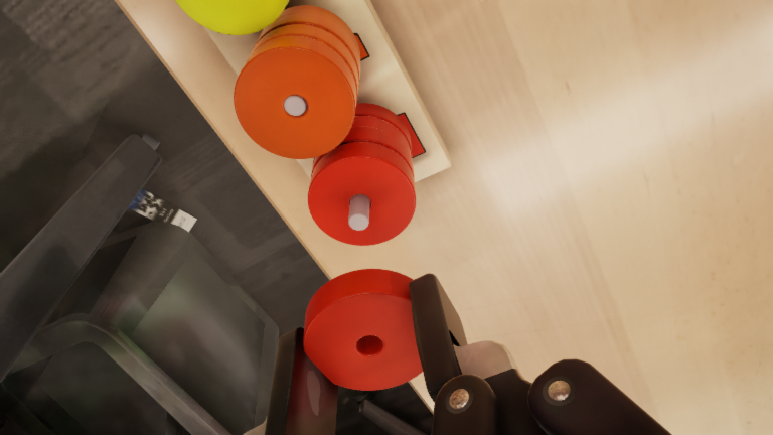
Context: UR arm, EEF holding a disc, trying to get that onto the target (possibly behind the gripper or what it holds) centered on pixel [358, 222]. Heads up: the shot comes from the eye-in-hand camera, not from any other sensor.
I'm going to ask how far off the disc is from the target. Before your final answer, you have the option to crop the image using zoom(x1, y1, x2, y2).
zoom(220, 140, 490, 410)
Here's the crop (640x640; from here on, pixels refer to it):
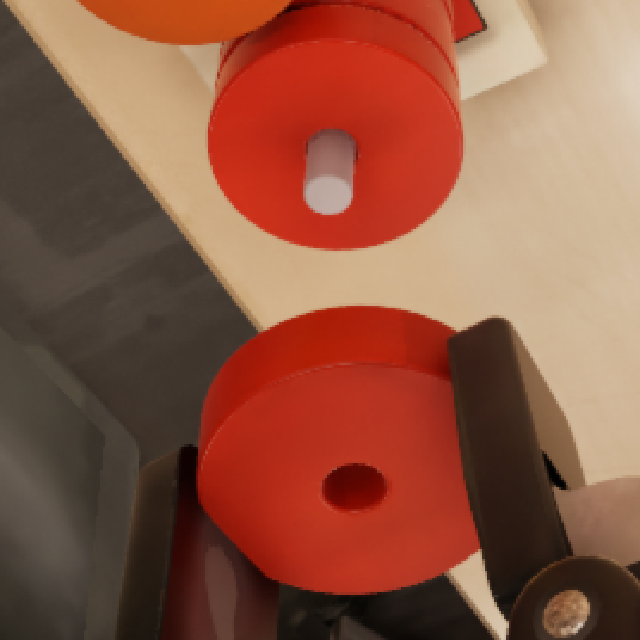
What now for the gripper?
Tilt the disc's back end 3° left and 3° away from the camera, pivoting on its leading end. Move the disc 5 mm left and 8 mm towards the camera. Then push it straight on.
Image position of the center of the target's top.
[327, 196]
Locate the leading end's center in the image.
[356, 424]
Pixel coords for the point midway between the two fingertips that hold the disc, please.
[354, 436]
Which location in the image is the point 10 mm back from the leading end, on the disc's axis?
[359, 485]
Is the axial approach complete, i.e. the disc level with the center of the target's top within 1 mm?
No
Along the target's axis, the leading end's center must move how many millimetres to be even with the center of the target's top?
35 mm
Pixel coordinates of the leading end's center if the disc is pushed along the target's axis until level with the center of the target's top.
[361, 244]
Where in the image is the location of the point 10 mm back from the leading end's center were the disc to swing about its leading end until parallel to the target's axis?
[354, 488]
